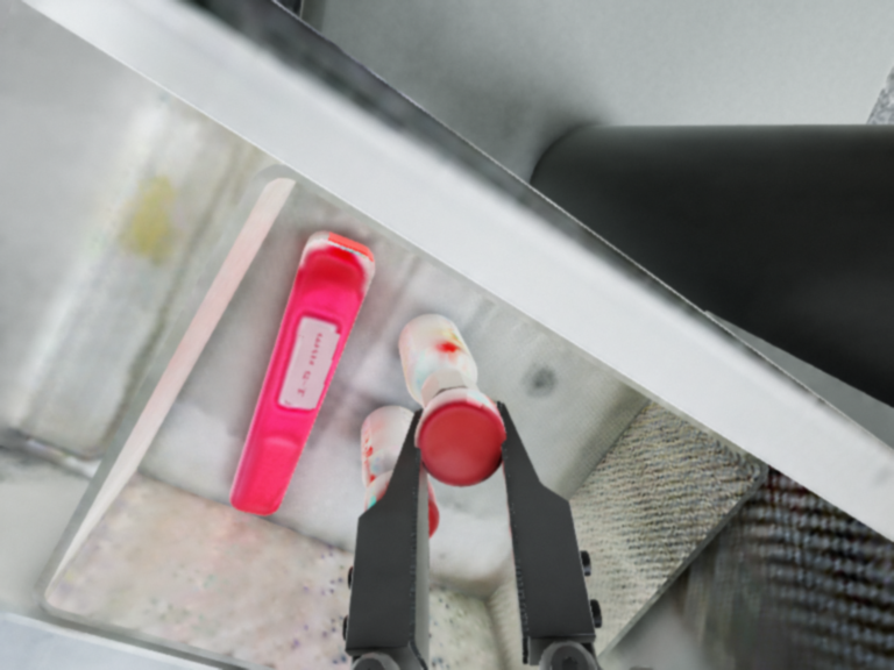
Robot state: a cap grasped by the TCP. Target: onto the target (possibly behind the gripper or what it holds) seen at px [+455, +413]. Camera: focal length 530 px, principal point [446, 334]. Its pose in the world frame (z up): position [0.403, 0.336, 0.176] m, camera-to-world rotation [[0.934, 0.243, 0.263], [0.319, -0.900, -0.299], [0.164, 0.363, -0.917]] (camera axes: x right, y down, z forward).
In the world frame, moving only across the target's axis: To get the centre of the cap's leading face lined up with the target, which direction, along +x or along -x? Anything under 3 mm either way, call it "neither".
neither
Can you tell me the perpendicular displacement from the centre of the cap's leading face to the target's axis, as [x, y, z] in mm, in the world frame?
[-0.4, 0.1, 0.0]
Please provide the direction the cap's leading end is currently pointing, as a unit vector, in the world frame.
[0.28, -0.17, -0.94]
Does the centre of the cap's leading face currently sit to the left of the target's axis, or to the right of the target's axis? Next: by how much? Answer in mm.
0.2 mm right
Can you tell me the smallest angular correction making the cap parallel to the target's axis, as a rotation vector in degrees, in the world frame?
[10, 17, 0]
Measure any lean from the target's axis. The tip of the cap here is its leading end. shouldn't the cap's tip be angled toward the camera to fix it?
yes
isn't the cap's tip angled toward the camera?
no
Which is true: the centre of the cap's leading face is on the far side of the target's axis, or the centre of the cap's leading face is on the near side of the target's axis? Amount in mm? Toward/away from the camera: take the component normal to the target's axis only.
0.3 mm to the far side
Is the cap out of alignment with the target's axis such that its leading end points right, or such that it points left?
right
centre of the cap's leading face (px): [461, 428]
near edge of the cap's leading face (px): [449, 389]
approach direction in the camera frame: [-0.16, -0.36, 0.92]
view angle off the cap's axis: 17°
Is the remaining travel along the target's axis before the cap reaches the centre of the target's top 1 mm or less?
no
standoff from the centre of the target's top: 8.1 mm
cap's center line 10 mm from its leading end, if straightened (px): [469, 449]
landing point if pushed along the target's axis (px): [456, 413]
